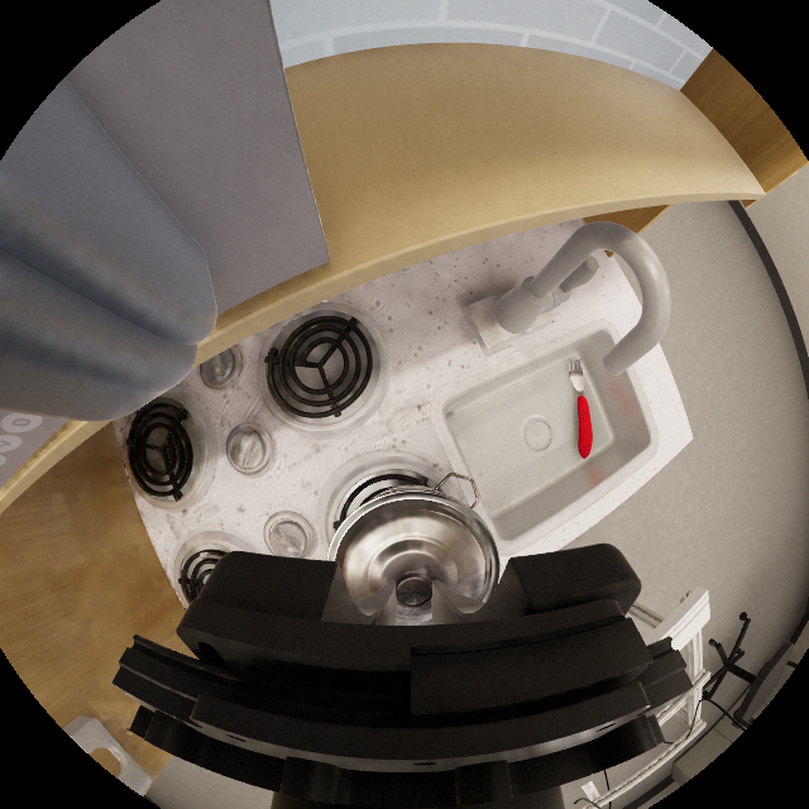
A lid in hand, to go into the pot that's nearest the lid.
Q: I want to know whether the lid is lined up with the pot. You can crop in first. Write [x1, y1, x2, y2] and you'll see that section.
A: [260, 350, 620, 710]
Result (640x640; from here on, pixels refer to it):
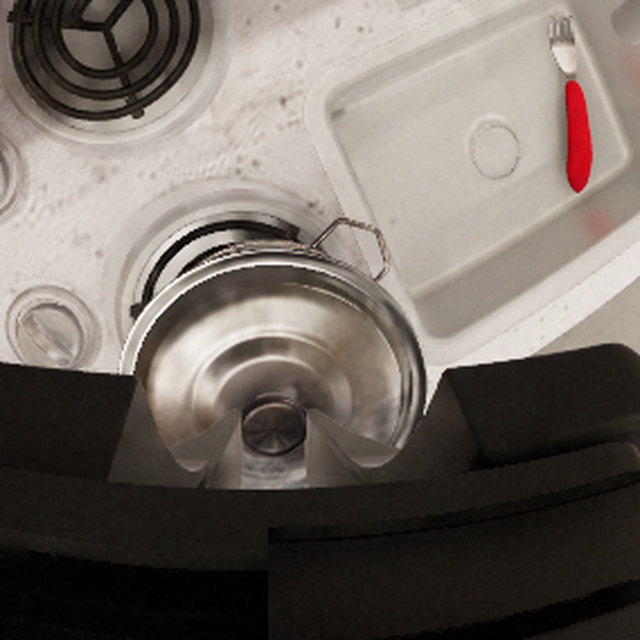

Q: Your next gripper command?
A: Tilt the lid's back end 4° right, pivoting on its leading end. Shift the lid 3 mm right and 16 mm away from the camera. Then slide it straight in.
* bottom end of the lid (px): [272, 398]
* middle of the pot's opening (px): [268, 345]
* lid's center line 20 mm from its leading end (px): [273, 427]
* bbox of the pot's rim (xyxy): [162, 244, 370, 436]
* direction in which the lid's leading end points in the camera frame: [0.02, 0.12, 0.99]

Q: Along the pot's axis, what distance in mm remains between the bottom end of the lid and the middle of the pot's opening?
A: Hard to tell at this size: roughly 77 to 106 mm. A closer look would help.
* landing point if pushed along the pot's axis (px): [255, 315]
